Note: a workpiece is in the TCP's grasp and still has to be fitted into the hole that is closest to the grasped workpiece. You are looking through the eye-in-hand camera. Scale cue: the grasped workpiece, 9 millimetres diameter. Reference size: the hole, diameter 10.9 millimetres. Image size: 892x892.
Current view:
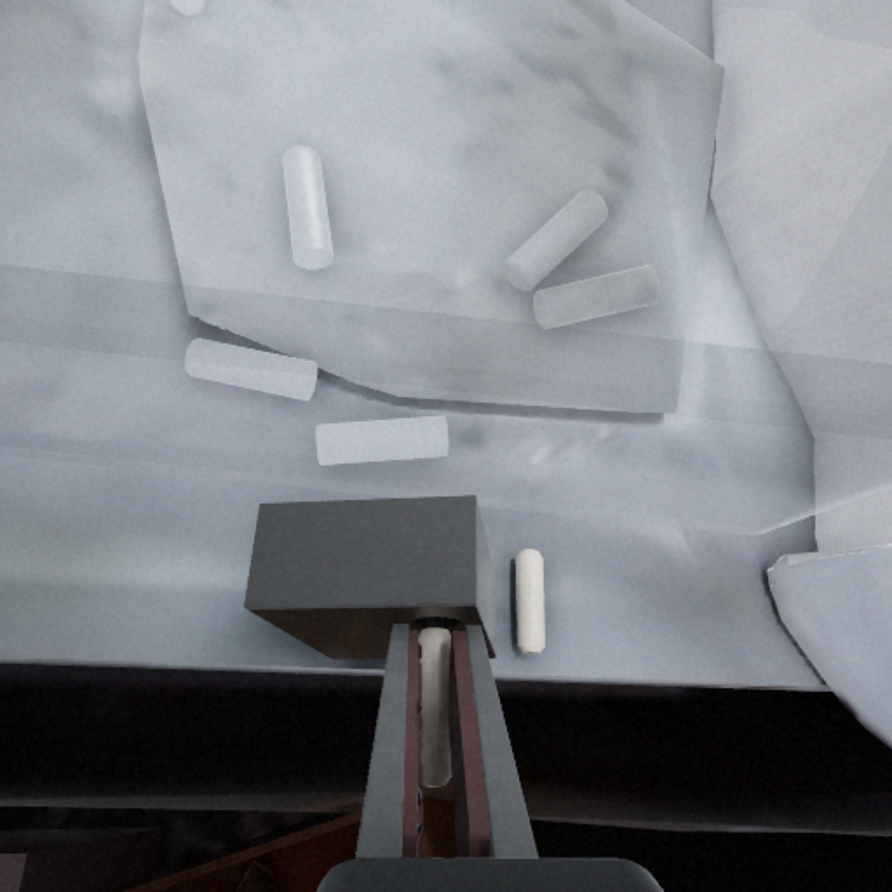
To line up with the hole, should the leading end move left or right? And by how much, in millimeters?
0.4 mm right
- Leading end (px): (434, 628)
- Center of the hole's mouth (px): (436, 622)
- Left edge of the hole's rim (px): (412, 621)
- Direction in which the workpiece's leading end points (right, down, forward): [0.01, -0.89, 0.46]
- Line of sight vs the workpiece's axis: 78°
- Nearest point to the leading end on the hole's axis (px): (436, 627)
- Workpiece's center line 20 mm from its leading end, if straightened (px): (432, 721)
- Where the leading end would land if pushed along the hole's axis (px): (434, 623)
